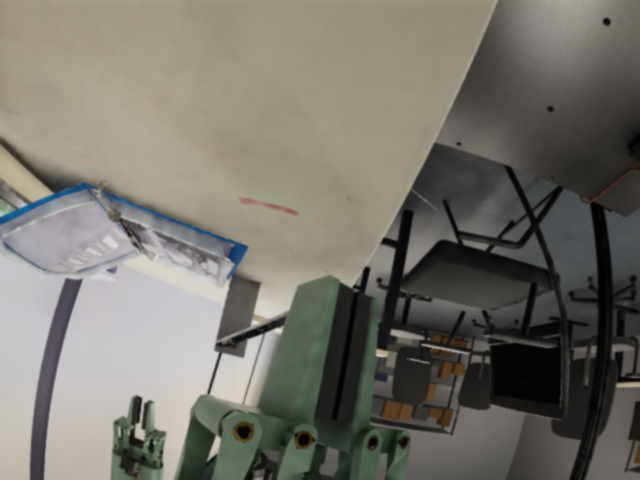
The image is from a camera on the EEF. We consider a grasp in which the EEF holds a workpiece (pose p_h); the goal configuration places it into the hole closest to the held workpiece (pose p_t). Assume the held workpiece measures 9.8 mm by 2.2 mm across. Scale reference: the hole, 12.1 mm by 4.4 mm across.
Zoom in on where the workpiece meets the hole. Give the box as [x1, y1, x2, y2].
[170, 280, 270, 380]
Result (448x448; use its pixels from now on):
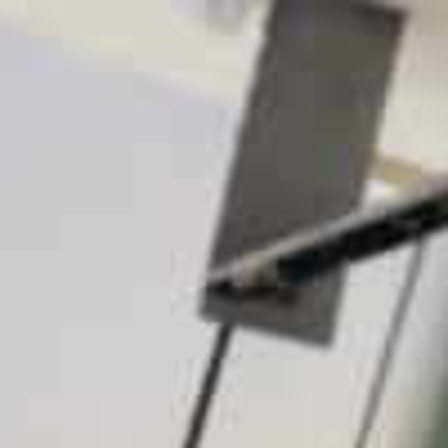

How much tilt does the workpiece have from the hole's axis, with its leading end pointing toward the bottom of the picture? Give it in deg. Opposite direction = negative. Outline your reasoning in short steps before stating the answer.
Leading end at (221, 290)
50 mm back along its center line: (364, 234)
If it were straight, that would be at (225, 327)
The difference has a component of 94.7 px toward the top of the picture
At about 7.64 px/mm, that's 94.7 / 7.64 = 12.4 mm
Its tail end leans asin(12.4 / 50) = 14° that way, so its leading end points toward the bottom of the picture
Answer: +14

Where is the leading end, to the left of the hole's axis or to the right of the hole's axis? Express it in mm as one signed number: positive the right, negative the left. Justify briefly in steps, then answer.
Leading end at (221, 290), hole at (266, 292)
Gap along the axis ≈ 19.0 mm
Pushed straight in, it lands at (220, 280)
Its miss has a component of 46.6 px to the left
Scale that way ≈ 5.61 px/mm
Offset = 46.6 / 5.61 = 8.3 mm
Answer: -8.3

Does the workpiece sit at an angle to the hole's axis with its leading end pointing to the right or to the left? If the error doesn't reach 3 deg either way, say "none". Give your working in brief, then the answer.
Leading end at (221, 290)
50 mm back along its center line: (364, 234)
If it were straight, that would be at (225, 327)
The difference has a component of 141.1 px to the right
At about 7.71 px/mm, that's 141.1 / 7.71 = 18.3 mm
Its tail end leans asin(18.3 / 50) = 21° that way, so its leading end points to the left
Answer: left
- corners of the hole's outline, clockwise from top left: (236, 271), (302, 288), (297, 311), (230, 295)
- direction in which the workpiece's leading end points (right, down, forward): [-0.65, 0.43, 0.63]
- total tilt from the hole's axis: 26 deg
